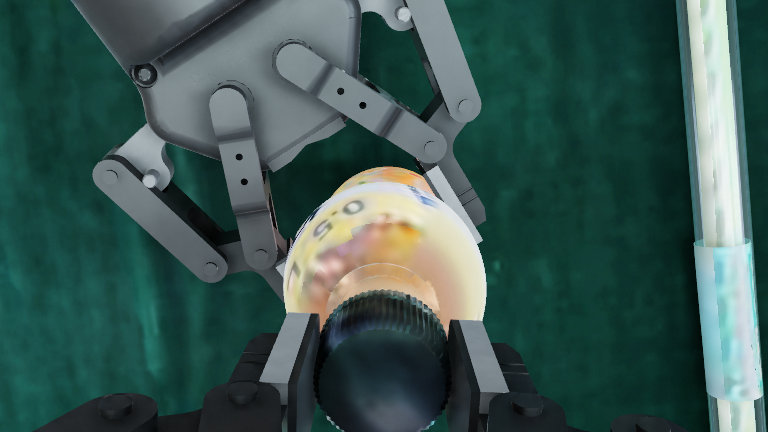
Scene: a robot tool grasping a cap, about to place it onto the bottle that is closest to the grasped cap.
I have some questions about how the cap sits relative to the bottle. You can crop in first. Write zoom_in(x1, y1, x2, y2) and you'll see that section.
zoom_in(270, 242, 460, 432)
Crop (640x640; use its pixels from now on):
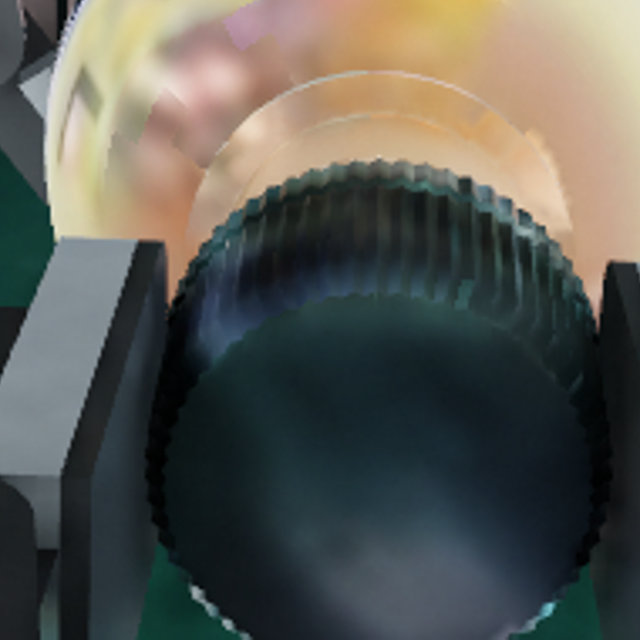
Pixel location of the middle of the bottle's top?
[378, 326]
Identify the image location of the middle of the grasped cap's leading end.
[381, 361]
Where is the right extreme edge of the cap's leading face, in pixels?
[599, 369]
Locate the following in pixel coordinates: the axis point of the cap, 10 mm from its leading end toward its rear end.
[379, 433]
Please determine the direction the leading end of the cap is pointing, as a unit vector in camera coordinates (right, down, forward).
[0.01, -0.28, 0.96]
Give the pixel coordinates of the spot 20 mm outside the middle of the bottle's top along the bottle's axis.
[374, 418]
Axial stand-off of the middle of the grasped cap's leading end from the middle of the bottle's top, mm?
7.4 mm
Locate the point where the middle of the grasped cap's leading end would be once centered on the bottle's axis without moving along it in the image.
[377, 358]
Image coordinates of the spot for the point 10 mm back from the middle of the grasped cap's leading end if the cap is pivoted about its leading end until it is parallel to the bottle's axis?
[379, 409]
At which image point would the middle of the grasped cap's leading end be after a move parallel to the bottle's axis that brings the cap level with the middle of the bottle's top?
[382, 330]
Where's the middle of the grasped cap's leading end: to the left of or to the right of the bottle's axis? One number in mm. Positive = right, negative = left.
+0.3
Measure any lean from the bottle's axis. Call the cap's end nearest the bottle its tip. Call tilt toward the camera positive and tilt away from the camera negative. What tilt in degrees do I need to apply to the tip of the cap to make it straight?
-10°
